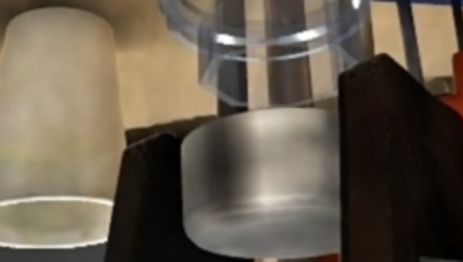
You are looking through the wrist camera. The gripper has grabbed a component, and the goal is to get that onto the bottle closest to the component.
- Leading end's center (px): (282, 147)
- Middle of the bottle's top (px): (282, 76)
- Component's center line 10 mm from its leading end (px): (287, 224)
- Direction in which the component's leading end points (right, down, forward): [-0.05, -0.86, 0.50]
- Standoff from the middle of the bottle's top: 8.1 mm
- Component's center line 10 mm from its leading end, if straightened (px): (288, 223)

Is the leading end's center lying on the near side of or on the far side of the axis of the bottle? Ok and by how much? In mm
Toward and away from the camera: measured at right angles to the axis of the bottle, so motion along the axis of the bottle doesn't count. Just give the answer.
Far side, 4.0 mm

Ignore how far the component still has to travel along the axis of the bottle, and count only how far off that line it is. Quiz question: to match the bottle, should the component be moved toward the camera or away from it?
Toward it

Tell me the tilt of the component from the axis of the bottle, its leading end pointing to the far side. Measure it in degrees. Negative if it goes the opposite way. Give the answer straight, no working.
-1
